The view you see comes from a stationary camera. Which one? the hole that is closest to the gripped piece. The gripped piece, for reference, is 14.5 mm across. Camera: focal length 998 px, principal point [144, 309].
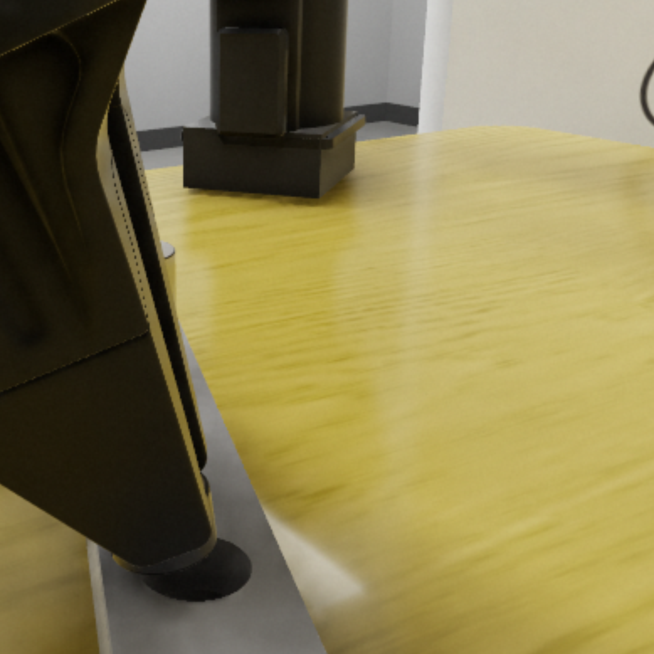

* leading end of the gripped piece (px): [164, 544]
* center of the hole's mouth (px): [194, 566]
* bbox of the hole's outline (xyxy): [138, 534, 251, 601]
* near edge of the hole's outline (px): [196, 601]
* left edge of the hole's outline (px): [138, 566]
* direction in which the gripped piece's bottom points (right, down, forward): [0.15, 0.92, 0.36]
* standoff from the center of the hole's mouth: 2.5 mm
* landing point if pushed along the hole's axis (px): [164, 560]

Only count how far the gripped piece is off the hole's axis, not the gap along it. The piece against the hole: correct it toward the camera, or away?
toward the camera

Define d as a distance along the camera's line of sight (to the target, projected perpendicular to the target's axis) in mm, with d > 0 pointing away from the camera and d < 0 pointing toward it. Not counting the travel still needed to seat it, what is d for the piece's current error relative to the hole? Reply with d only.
1.4

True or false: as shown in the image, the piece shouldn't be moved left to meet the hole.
True

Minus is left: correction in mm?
4.1 mm

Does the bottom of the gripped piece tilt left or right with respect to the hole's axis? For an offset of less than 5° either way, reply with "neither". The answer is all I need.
right

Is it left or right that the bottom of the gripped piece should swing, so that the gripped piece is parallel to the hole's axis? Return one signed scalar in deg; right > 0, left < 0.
-8
